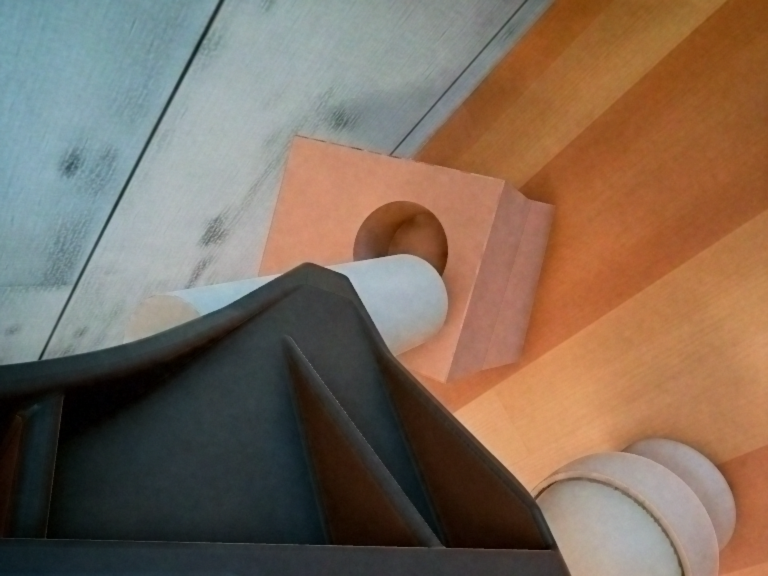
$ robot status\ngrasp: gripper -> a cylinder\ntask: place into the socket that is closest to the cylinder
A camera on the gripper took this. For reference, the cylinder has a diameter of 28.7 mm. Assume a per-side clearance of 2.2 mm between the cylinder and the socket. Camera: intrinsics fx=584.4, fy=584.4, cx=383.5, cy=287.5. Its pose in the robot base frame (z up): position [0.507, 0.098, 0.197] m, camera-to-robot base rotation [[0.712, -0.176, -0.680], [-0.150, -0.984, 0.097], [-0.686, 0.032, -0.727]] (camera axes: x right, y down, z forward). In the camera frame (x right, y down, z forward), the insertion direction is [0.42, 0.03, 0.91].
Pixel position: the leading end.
(406, 300)
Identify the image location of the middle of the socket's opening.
(398, 252)
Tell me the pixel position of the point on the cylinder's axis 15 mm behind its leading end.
(381, 307)
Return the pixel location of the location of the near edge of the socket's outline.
(447, 256)
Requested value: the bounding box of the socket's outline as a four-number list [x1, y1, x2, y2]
[353, 200, 447, 303]
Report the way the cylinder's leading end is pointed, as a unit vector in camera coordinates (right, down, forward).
[0.51, -0.13, 0.85]
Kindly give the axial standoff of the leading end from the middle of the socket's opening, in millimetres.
2.8
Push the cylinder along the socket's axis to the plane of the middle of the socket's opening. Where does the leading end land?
(409, 300)
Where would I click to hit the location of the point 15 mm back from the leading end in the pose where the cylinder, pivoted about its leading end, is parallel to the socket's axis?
(386, 299)
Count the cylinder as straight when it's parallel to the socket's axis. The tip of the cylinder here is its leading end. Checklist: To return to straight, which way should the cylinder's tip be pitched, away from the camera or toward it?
The tip should be pitched 5.0° away from the camera.
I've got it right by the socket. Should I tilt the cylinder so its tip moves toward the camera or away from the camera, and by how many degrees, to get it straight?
Tip away from the camera, 5.0°
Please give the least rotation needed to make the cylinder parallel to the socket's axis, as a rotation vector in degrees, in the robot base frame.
[-7, 7, 2]
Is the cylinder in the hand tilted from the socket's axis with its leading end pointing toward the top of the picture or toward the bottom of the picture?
Up
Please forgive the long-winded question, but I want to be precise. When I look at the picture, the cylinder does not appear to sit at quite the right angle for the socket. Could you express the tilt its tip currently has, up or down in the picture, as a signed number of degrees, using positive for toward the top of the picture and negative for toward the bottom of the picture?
+9.5°
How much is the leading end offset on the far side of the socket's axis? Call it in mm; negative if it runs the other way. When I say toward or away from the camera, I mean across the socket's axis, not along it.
-5.6
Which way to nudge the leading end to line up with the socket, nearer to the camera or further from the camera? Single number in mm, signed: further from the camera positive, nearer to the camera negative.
5.6
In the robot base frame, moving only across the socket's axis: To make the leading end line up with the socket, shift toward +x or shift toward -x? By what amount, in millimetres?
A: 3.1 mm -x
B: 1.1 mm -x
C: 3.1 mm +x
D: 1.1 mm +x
B
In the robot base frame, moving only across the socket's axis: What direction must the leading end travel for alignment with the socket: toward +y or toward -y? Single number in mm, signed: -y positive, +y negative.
-15.7
